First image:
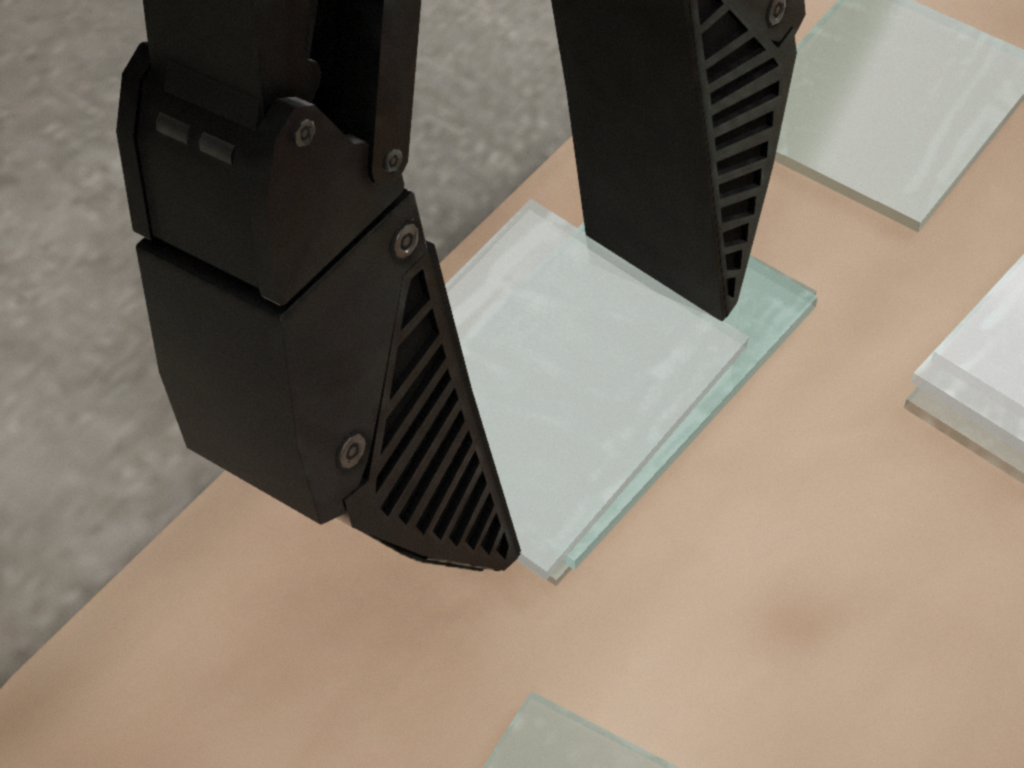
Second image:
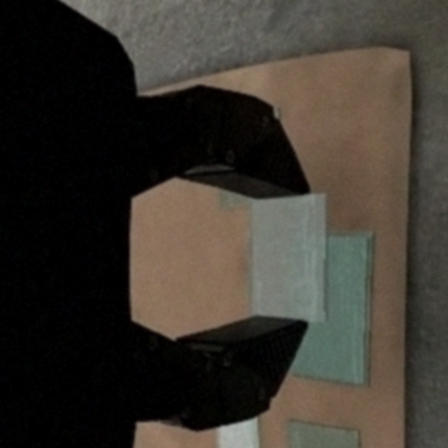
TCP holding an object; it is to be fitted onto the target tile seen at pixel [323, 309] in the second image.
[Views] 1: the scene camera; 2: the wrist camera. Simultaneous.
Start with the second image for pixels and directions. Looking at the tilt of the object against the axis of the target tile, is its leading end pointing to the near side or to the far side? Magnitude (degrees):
Near side, 4.5°
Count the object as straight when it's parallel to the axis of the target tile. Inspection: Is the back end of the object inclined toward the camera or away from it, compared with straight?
The back end is inclined 4.5° away from the camera.
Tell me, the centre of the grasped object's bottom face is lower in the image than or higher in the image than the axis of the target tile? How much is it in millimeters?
Higher, 26 mm
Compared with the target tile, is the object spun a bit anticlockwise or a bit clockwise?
anticlockwise
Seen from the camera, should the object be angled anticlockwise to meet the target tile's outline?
No
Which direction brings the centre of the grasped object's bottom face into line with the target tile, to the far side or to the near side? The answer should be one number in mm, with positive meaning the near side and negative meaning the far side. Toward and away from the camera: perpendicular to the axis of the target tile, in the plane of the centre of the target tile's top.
+2
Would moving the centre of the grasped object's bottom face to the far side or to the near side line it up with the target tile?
Near side
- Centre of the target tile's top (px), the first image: (601, 357)
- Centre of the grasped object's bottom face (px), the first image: (537, 383)
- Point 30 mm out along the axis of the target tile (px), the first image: (605, 249)
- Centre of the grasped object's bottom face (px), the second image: (287, 257)
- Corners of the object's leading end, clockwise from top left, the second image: (253, 200), (329, 194), (328, 321), (252, 314)
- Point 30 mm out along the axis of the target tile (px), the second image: (290, 316)
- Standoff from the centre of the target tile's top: 25 mm
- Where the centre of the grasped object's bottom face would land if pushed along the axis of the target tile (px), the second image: (315, 257)
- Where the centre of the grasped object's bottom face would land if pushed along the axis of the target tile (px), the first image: (538, 468)
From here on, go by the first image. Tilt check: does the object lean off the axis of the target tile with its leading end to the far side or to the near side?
Far side
